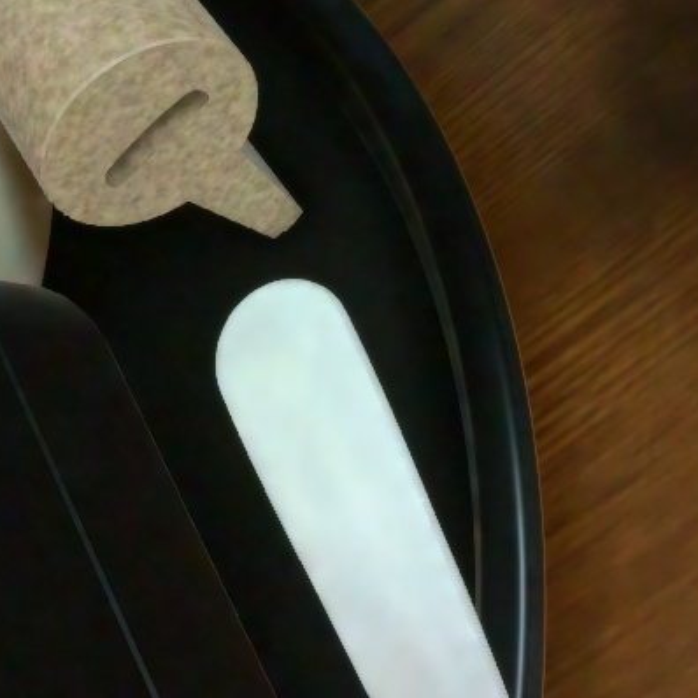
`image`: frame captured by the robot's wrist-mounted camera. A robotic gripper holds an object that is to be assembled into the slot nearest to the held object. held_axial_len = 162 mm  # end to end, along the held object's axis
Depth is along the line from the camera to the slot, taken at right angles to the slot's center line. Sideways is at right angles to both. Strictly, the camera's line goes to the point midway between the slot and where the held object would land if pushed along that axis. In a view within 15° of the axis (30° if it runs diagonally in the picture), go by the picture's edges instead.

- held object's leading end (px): (254, 294)
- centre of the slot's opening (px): (154, 137)
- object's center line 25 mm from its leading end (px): (320, 433)
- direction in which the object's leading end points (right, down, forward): [-0.37, -0.71, 0.60]
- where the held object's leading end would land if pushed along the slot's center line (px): (128, 115)
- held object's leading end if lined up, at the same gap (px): (278, 313)
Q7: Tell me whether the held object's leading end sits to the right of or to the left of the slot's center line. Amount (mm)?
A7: 1.3 mm left
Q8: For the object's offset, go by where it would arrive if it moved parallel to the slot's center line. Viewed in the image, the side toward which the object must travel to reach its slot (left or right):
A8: Right
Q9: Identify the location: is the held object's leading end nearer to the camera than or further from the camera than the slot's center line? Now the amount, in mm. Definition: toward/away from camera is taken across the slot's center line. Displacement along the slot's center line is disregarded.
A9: 8.6 mm nearer
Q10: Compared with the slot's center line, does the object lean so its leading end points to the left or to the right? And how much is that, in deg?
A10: 8° right
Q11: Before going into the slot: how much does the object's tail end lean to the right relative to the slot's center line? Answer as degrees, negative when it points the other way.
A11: -8
